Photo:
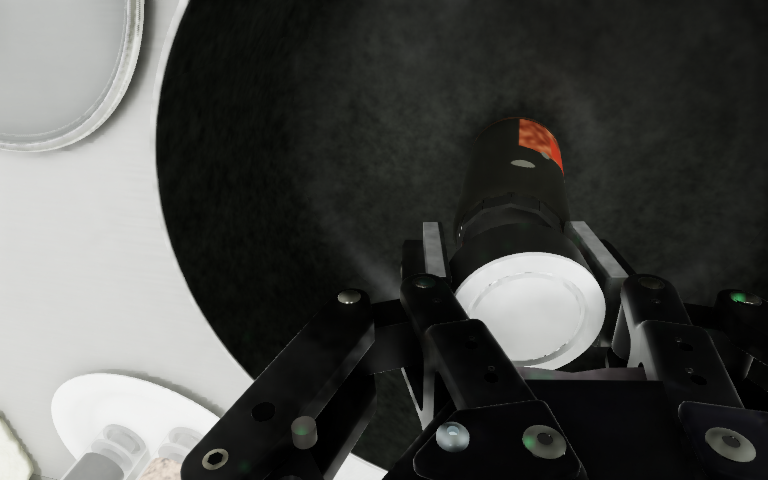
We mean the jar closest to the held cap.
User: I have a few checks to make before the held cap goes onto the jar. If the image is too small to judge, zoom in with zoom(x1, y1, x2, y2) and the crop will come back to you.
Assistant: zoom(390, 140, 670, 420)
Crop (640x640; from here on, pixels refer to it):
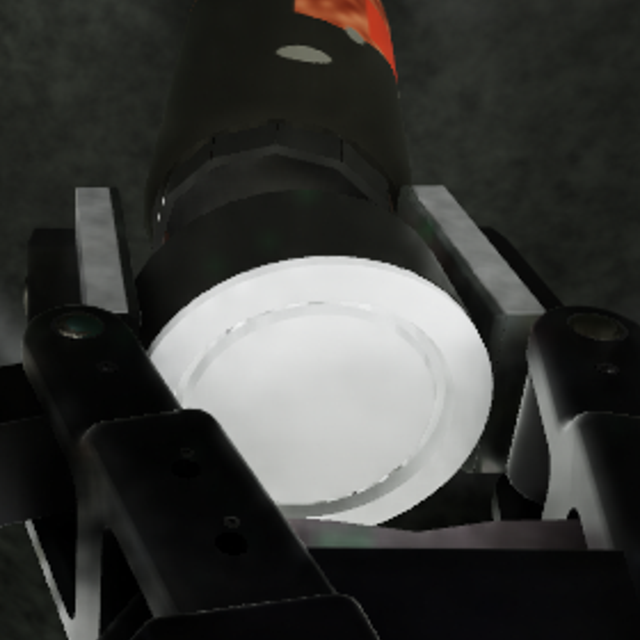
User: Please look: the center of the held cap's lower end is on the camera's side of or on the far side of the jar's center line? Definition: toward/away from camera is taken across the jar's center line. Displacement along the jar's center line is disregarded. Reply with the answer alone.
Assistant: camera's side
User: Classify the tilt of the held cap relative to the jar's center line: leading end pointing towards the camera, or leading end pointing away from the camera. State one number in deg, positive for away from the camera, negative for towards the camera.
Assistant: 0.4
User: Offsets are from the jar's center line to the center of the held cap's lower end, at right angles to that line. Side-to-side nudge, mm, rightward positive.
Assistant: -1.5 mm
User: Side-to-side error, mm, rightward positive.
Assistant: 1.5 mm
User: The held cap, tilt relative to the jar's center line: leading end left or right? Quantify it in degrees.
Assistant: left, 12.3°
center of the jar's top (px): x=272, y=252
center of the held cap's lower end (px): x=280, y=329
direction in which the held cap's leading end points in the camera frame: [0.03, -0.51, 0.86]
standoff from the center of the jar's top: 23.5 mm
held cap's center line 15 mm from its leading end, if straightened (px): x=278, y=405
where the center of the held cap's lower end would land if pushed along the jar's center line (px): x=284, y=233
